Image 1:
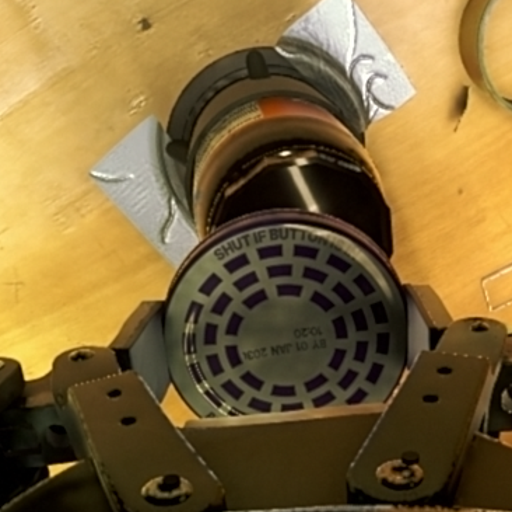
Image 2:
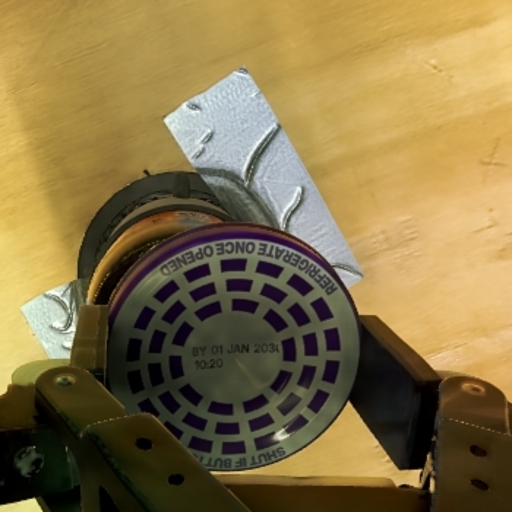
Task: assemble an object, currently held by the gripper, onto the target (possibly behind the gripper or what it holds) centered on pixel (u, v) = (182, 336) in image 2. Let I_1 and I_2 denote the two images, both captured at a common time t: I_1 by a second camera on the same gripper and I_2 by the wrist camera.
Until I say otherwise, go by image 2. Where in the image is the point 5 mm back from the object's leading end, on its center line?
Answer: (230, 353)

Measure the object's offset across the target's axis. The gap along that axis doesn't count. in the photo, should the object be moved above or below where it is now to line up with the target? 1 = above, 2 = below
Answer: 2

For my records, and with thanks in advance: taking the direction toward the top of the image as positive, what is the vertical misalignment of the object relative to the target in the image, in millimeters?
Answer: +6.7 mm

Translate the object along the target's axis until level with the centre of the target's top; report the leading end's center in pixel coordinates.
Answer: (217, 316)

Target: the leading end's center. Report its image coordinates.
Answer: (227, 345)

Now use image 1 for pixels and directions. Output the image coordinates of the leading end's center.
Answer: (285, 331)

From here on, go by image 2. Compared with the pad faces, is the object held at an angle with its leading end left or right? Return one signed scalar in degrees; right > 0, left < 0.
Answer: 0

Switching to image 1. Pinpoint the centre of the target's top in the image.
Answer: (304, 247)

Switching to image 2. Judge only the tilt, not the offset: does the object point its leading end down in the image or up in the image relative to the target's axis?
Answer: up

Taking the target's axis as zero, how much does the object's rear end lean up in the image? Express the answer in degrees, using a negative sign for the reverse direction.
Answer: -10

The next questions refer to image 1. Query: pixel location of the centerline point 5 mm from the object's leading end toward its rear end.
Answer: (286, 338)

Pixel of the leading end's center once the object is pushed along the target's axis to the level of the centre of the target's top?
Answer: (272, 271)

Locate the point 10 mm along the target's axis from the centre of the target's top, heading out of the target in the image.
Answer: (309, 260)

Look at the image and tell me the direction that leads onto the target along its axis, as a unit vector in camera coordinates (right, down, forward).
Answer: [-0.07, -0.37, 0.93]

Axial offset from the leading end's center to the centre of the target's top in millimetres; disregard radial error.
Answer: 36.2 mm

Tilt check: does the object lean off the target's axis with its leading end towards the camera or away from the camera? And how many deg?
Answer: away, 10 deg

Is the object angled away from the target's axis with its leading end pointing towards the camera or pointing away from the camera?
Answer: away

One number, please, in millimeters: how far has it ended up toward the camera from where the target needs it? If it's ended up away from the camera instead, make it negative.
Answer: -4.9 mm

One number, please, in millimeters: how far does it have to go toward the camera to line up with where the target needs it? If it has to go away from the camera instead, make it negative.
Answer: +4.9 mm
